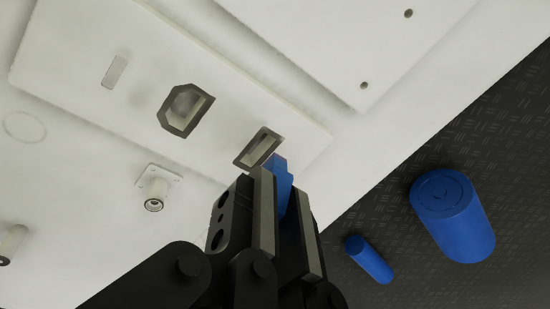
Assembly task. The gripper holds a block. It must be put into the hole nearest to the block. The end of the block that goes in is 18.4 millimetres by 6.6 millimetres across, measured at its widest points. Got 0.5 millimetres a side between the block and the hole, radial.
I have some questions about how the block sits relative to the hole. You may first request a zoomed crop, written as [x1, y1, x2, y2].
[210, 110, 310, 210]
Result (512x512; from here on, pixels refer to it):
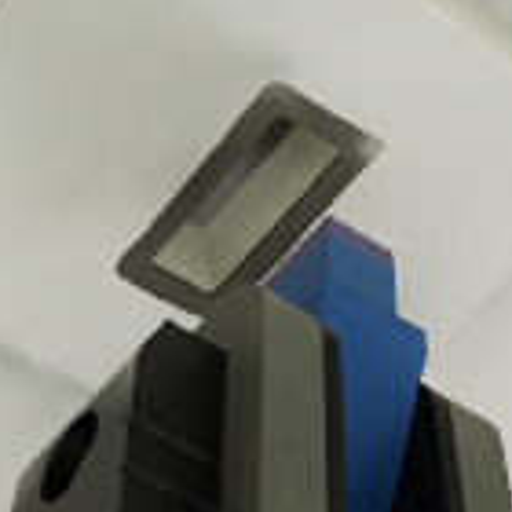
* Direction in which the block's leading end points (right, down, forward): [-0.01, -0.62, 0.78]
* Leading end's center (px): (292, 303)
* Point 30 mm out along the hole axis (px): (288, 445)
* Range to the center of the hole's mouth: 14.3 cm
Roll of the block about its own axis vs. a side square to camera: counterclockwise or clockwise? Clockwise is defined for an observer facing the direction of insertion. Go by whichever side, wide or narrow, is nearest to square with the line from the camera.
Clockwise
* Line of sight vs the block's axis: 41°
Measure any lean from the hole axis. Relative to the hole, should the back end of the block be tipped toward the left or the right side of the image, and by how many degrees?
Toward the right side, 8 degrees
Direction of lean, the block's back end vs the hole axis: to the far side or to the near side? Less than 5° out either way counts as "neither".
neither
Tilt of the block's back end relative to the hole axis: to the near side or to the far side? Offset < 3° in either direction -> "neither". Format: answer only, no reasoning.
neither
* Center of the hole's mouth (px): (245, 209)
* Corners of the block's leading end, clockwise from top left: (328, 213), (394, 252), (259, 386), (195, 352)
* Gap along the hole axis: 14.5 mm
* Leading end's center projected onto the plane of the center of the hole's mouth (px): (271, 201)
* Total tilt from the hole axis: 8°
